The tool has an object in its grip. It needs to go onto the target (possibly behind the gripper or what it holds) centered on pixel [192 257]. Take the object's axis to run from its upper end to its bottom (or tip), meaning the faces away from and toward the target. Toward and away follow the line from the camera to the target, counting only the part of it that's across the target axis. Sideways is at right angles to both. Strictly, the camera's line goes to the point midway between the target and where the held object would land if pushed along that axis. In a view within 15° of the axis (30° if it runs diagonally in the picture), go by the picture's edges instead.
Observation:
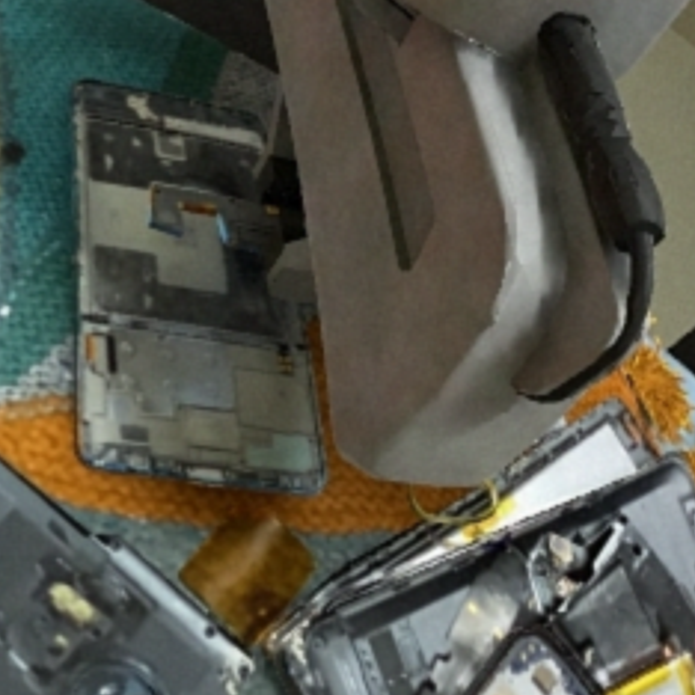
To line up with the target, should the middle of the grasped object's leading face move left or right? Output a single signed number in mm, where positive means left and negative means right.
11

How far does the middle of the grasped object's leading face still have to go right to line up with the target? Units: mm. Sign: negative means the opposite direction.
-11

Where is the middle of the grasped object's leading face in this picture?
[250, 227]

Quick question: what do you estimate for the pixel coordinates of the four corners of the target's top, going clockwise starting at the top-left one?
[70, 73], [269, 114], [330, 496], [75, 464]

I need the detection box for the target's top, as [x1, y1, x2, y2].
[70, 73, 330, 496]

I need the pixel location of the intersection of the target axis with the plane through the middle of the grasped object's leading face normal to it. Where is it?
[212, 221]

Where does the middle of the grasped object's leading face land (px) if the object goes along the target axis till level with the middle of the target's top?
[229, 262]

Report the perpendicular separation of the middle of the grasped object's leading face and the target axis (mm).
13
